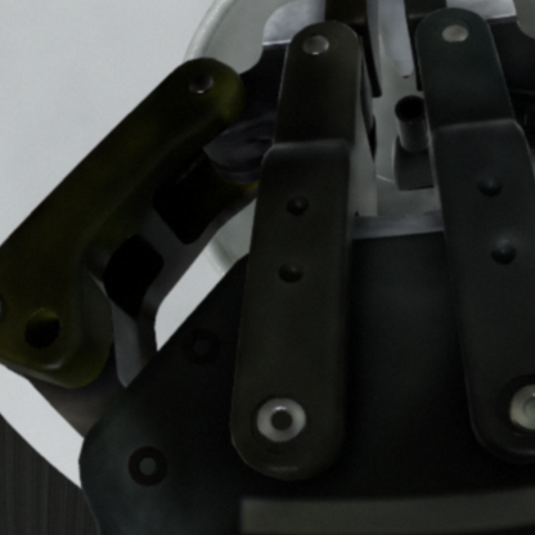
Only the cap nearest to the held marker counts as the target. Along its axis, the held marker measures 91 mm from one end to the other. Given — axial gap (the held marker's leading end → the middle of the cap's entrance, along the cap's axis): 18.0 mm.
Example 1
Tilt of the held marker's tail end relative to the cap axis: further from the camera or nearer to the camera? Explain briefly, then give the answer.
If it were straight, the held marker would be seen about 37° from end-on
It's seen about 33° from end-on
Its tail end leans 37 - 33 = 4° nearer to the camera, so its leading end points further from the camera
Answer: nearer
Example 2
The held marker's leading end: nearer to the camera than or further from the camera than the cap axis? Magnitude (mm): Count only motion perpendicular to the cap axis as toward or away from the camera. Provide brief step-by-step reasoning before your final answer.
Leading end at (406, 78), cap at (411, 108)
Gap along the axis ≈ 18.0 mm
Pushed straight in, it lands at (411, 113)
Its miss has a component of 4.7 px nearer to the camera
Scale that way ≈ 2.74 px/mm
Offset = 4.7 / 2.74 = 1.7 mm
Answer: 1.7 mm nearer
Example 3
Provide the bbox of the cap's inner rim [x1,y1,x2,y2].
[398, 98, 423, 118]
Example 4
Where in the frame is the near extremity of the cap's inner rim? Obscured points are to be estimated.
(412, 118)
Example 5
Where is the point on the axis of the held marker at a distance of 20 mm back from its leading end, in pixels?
(400, 35)
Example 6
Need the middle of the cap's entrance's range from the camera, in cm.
19.8 cm
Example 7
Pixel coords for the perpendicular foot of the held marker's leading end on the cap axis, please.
(405, 73)
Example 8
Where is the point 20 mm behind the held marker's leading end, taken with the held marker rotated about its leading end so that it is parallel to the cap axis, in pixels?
(399, 31)
